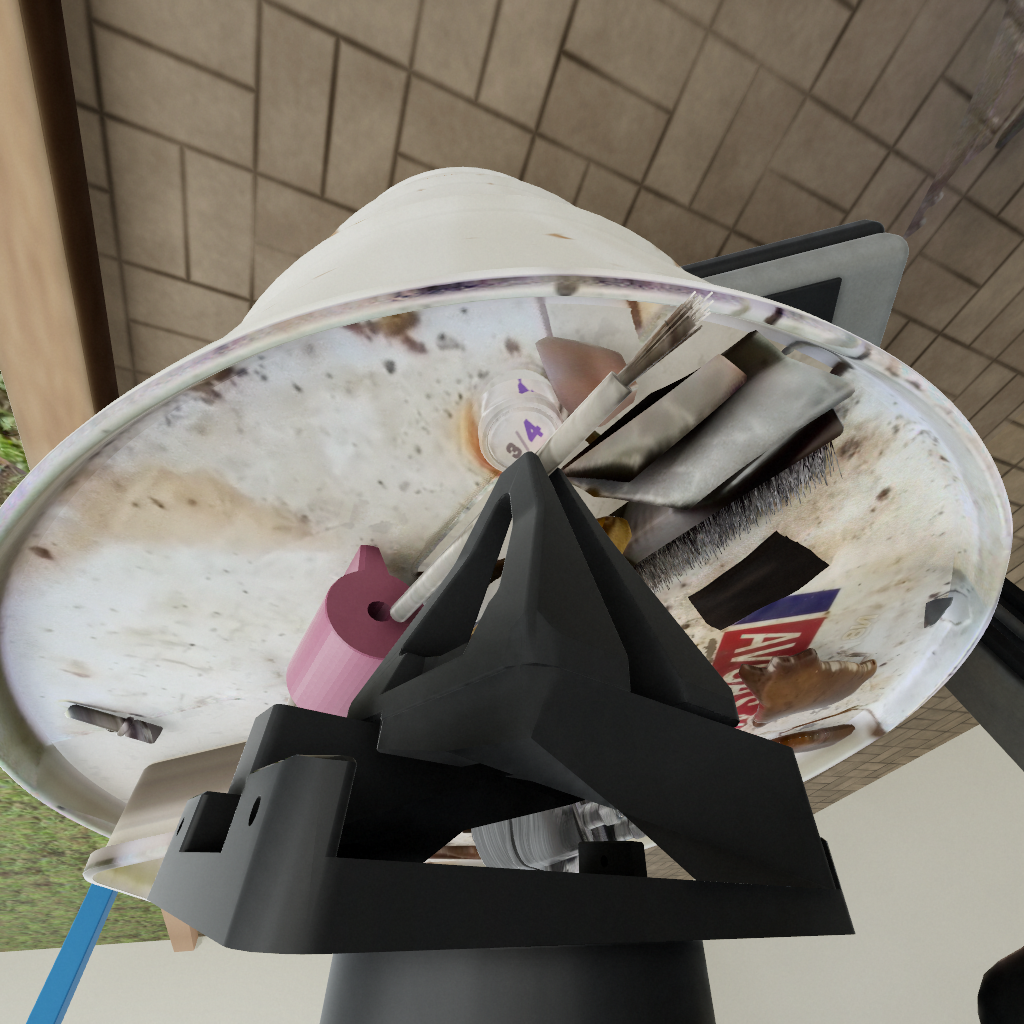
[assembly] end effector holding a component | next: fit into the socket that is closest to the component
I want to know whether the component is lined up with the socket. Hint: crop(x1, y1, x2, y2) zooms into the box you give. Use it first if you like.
crop(330, 550, 440, 660)
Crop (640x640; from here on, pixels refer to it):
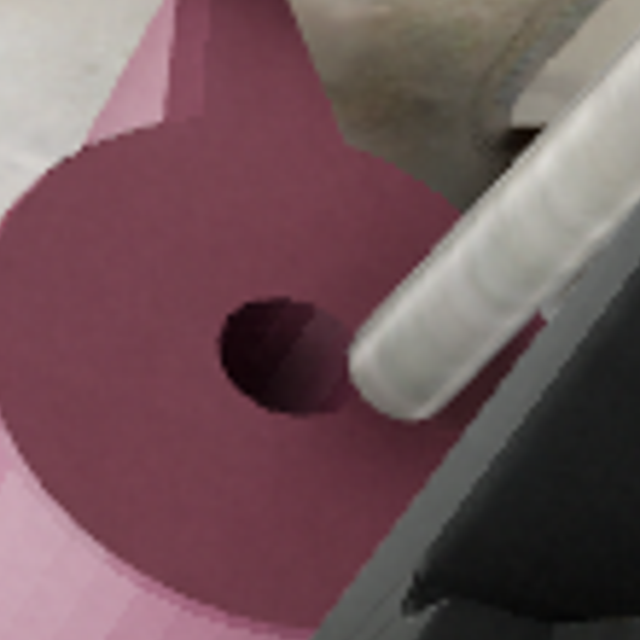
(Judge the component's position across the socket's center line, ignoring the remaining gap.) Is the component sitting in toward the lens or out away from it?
out
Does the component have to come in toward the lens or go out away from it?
in
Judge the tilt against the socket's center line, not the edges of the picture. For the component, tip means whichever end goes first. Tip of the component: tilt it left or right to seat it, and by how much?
Right by 8°
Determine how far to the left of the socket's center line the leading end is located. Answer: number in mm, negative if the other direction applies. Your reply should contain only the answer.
-6.2
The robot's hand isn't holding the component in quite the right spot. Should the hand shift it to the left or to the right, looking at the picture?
It should shift it to the left.
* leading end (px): (389,379)
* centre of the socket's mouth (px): (291,356)
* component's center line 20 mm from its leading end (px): (551,220)
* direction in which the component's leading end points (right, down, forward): [-0.63, 0.61, 0.48]
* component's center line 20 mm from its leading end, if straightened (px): (519,193)
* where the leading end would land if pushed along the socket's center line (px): (385,385)
